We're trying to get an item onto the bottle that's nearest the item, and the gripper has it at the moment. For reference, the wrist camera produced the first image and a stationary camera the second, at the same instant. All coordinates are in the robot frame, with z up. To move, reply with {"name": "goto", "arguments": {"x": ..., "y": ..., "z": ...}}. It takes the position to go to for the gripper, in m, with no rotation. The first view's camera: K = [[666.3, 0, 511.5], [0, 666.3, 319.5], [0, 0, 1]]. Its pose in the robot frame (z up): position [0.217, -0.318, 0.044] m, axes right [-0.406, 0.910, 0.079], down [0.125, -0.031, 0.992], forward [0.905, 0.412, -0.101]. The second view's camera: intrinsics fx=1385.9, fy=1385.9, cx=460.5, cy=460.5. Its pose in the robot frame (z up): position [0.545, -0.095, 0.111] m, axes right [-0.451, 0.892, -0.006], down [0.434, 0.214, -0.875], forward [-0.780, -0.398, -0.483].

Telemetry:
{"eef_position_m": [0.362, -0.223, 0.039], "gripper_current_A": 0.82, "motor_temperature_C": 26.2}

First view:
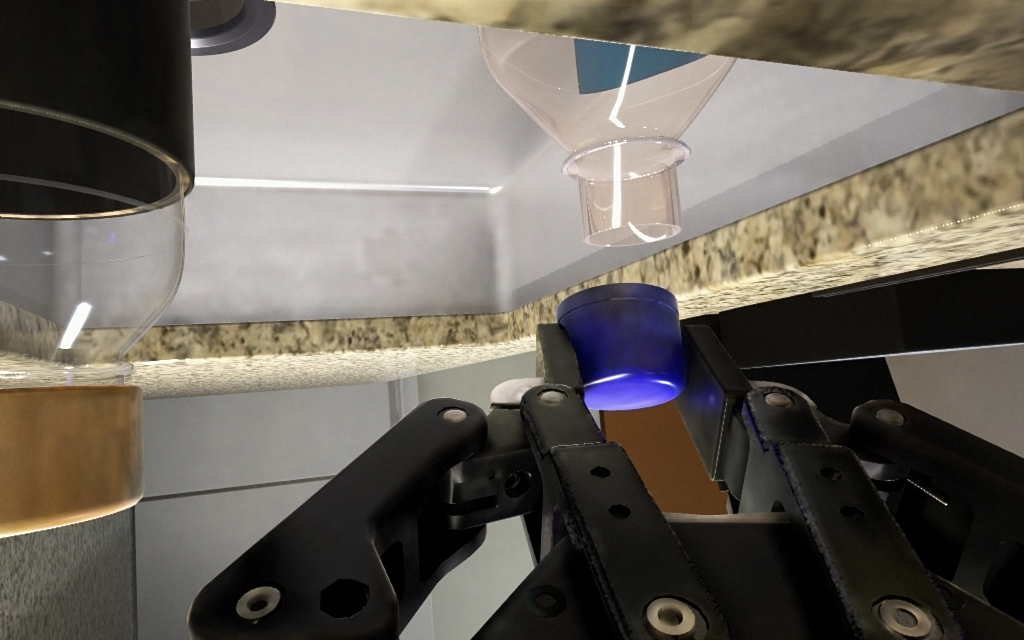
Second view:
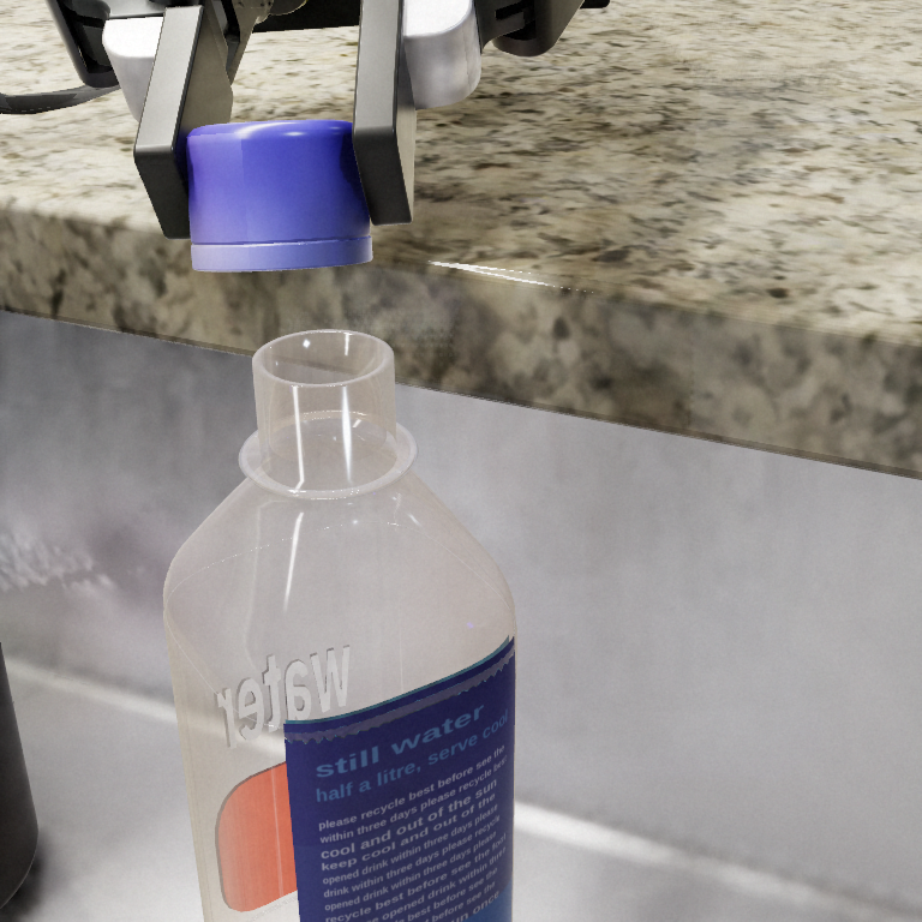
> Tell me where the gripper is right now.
[0.362, -0.223, 0.039]
